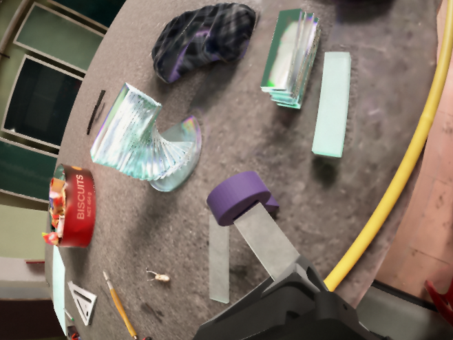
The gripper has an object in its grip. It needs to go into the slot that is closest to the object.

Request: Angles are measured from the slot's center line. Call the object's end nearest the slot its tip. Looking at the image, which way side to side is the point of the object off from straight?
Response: Left
